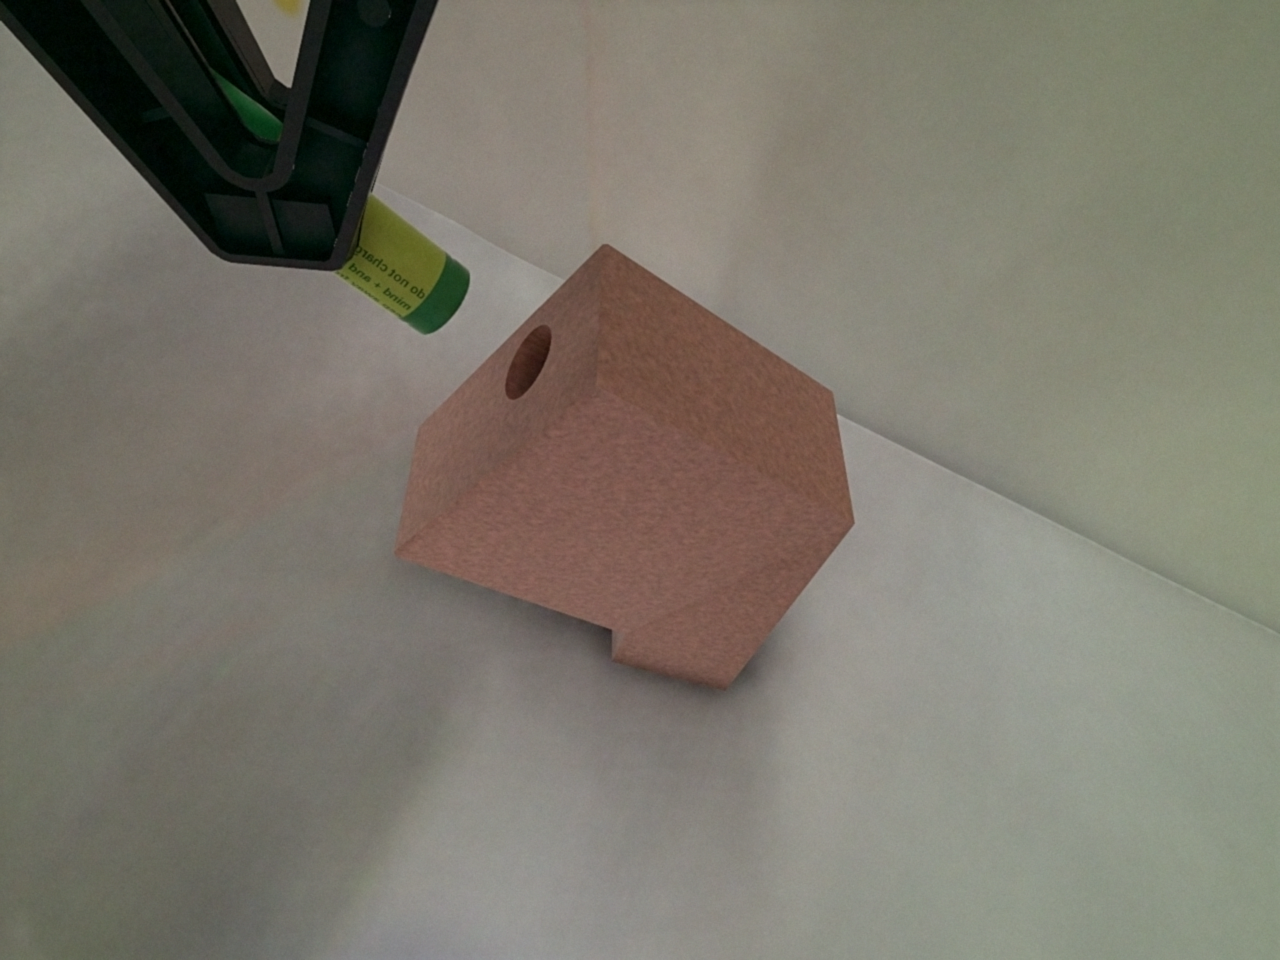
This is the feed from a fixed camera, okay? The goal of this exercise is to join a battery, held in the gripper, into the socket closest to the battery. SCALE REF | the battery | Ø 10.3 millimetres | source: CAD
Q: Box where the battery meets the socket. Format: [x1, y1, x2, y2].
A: [310, 200, 680, 570]
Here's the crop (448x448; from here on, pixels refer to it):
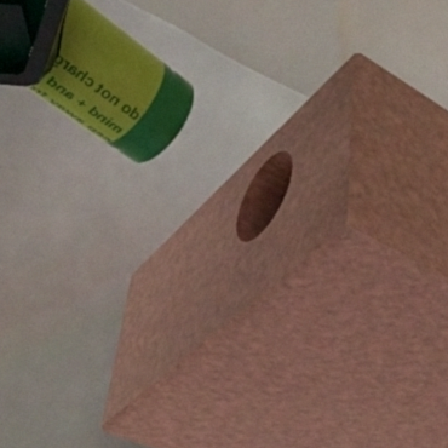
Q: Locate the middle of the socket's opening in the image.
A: x=263, y=196
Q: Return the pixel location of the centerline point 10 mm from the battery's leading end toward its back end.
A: x=94, y=72
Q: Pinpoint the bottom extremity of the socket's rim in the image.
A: x=240, y=240
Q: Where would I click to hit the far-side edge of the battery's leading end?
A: x=157, y=122
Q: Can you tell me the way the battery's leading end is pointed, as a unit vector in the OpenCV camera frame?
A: [0.64, 0.45, 0.62]
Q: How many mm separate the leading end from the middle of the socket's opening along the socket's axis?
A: 12.7 mm
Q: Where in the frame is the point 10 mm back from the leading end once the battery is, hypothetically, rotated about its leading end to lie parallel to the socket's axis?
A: x=84, y=83
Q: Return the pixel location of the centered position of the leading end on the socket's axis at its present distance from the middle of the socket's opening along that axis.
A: x=164, y=144
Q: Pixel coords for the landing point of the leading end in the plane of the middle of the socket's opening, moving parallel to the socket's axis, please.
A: x=272, y=183
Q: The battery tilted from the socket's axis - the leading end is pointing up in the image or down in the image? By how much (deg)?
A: Down, 8 degrees
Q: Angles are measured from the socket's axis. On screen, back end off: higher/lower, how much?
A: Higher, 8°
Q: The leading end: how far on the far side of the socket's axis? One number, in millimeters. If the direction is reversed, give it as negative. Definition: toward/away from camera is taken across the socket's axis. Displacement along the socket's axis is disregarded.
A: -0.6
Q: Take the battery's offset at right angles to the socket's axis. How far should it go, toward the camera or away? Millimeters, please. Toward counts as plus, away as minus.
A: -0.6 mm
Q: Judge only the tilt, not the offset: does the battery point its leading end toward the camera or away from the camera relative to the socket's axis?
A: Away
